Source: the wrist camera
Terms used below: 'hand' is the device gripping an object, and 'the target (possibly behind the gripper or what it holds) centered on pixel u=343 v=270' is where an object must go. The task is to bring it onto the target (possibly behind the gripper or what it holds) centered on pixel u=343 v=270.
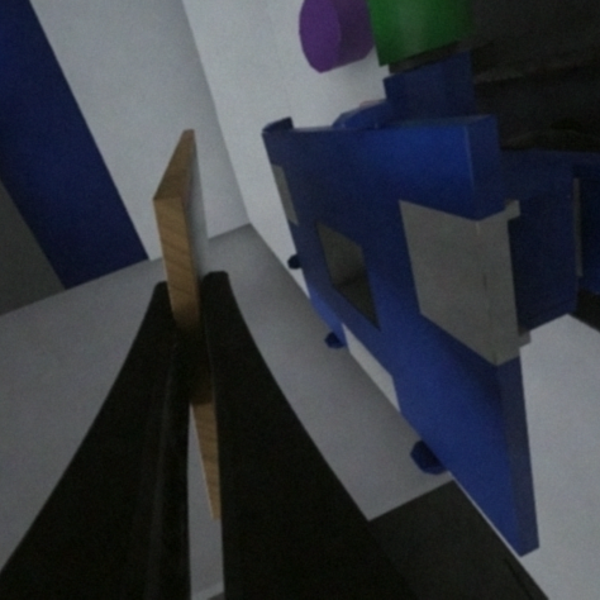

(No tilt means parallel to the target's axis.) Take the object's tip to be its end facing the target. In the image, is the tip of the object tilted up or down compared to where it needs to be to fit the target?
down

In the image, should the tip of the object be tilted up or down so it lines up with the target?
up

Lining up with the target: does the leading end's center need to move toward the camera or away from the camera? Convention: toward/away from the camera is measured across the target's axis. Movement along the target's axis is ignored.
toward

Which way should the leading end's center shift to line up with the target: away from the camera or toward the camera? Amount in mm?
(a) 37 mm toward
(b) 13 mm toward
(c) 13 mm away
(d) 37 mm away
b

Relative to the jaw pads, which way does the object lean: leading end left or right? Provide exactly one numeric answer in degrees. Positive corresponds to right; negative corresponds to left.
+90

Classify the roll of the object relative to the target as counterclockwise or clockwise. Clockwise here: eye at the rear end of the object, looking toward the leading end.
clockwise
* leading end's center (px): [207, 272]
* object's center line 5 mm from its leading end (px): [196, 273]
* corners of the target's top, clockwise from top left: [259, 132], [467, 123], [522, 563], [312, 307]
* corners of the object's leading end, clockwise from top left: [194, 128], [215, 294], [231, 518], [182, 195]
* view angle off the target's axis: 70 deg
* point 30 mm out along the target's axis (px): [272, 299]
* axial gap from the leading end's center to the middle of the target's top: 50 mm
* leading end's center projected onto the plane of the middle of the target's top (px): [312, 230]
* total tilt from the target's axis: 14 deg
